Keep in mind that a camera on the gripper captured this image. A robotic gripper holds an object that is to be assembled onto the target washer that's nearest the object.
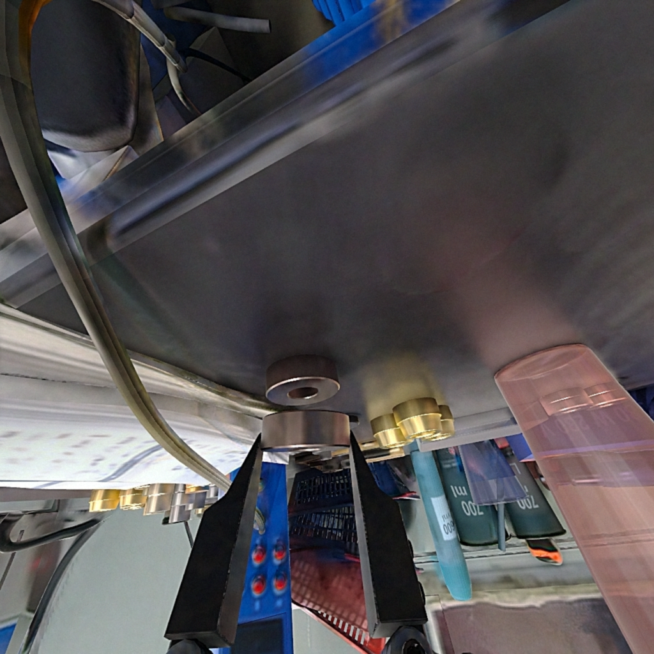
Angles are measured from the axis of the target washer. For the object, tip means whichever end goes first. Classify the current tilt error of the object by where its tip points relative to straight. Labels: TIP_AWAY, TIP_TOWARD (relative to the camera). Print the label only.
TIP_TOWARD

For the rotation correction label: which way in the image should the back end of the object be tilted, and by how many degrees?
Right, 6°

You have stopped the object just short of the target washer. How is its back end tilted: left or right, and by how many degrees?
Left, 6°

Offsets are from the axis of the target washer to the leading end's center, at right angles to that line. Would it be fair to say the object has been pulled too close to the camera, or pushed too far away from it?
pulled

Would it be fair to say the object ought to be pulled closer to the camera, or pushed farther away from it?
pushed

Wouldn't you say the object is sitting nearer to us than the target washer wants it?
Yes
